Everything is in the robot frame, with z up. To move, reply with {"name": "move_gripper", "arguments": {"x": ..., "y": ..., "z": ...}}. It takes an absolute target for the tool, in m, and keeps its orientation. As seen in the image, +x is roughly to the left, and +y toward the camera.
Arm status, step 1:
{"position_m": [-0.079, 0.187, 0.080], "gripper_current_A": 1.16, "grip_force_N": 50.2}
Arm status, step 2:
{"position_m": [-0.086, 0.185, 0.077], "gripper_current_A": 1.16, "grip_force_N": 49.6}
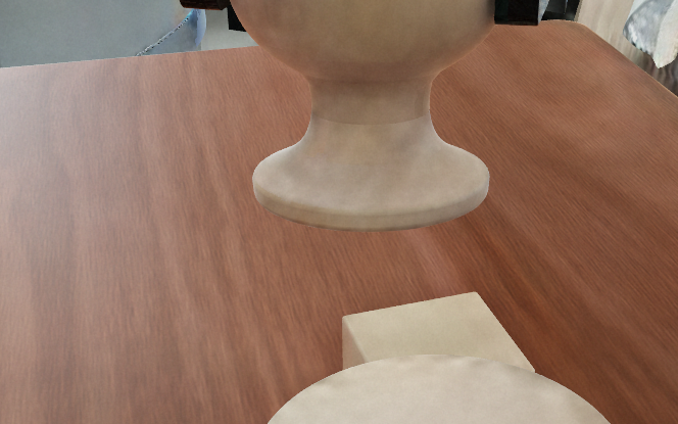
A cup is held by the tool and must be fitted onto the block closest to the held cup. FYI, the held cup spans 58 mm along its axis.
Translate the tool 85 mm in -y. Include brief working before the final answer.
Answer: Now at [-0.086, 0.185, 0.077]
Move by [0.000, -0.085, 0.000]
x: -0.086 + 0.000 = -0.086
y: 0.185 - 0.085 = 0.100
z: 0.077 + 0.000 = 0.077
Answer: {"name": "move_gripper", "arguments": {"x": -0.086, "y": 0.100, "z": 0.077}}

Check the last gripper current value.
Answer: 1.16 A

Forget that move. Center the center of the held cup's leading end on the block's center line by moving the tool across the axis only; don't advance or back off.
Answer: {"name": "move_gripper", "arguments": {"x": -0.098, "y": 0.187, "z": 0.077}}
